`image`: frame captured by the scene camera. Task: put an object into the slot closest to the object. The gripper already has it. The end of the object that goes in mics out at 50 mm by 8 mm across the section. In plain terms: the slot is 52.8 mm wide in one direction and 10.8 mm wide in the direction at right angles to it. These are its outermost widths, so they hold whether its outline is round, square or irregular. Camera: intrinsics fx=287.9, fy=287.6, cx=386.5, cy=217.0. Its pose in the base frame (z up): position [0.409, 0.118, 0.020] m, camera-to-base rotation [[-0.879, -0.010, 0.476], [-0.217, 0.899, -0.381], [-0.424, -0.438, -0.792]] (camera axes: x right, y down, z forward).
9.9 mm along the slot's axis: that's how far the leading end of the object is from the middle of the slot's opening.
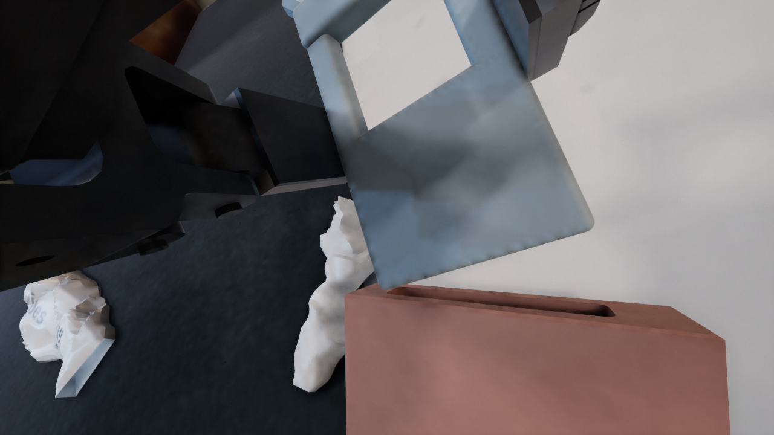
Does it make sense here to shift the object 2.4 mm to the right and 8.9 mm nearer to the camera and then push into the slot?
Not yet. That move goes the wrong way. Swing the object's back end 19° to the right and 4° nearer to the camera, pivoting on its leading end. Twist it 3° anticlockwise, as seen from its back end. Shift the object 2.4 mm to the right and 8.9 mm further from the camera. Then push it straight in.

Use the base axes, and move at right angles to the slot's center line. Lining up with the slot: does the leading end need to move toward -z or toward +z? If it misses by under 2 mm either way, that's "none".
-z

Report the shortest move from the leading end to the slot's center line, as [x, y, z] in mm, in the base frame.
[-0.7, -3.9, -8.4]

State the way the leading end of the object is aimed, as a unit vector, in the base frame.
[-0.36, 0.84, -0.39]

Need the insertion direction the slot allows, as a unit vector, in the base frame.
[-0.04, 0.91, -0.42]
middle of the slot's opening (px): (484, 298)
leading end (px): (472, 264)
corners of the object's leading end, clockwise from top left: (378, 292), (392, 286), (594, 227), (599, 228)
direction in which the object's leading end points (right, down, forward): [0.30, 0.94, -0.18]
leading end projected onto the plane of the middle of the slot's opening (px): (474, 307)
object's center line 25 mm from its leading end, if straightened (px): (470, 157)
